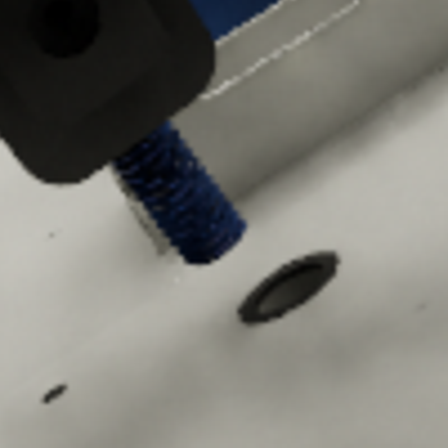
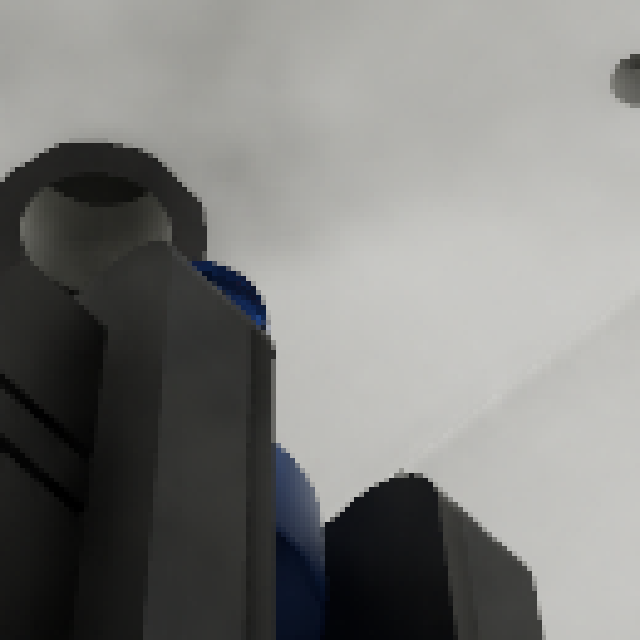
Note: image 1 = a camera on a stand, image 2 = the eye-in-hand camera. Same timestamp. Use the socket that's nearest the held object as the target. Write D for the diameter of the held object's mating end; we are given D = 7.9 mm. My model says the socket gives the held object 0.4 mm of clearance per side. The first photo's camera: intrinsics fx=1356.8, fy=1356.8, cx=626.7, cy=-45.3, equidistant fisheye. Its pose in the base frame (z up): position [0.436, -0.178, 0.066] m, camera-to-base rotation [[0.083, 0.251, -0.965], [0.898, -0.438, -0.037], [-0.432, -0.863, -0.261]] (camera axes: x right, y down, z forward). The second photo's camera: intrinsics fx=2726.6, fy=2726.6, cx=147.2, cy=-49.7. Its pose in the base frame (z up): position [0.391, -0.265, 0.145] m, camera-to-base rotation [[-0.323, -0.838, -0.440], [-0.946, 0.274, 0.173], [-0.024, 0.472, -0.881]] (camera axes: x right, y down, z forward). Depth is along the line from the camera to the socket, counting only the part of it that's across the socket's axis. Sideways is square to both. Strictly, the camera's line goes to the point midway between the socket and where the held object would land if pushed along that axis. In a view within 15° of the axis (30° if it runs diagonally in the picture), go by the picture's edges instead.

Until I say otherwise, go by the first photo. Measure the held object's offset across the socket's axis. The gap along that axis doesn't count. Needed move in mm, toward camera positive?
4.2 mm

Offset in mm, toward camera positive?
-4.2 mm

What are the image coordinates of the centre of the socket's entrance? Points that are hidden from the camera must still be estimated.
(288, 287)

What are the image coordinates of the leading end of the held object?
(216, 244)

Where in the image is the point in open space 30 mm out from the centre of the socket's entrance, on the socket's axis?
(138, 45)

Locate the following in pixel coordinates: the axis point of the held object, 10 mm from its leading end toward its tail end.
(162, 172)

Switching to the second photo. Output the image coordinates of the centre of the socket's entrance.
(95, 238)

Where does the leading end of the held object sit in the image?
(195, 318)

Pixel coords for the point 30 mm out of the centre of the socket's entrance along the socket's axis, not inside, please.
(69, 597)

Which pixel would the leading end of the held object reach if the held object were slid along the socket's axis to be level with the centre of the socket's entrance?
(196, 246)

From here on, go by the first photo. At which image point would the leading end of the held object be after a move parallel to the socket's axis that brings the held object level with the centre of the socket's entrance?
(250, 295)

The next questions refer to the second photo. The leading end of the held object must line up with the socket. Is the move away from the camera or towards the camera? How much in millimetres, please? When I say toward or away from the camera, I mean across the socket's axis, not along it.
0.2 mm towards
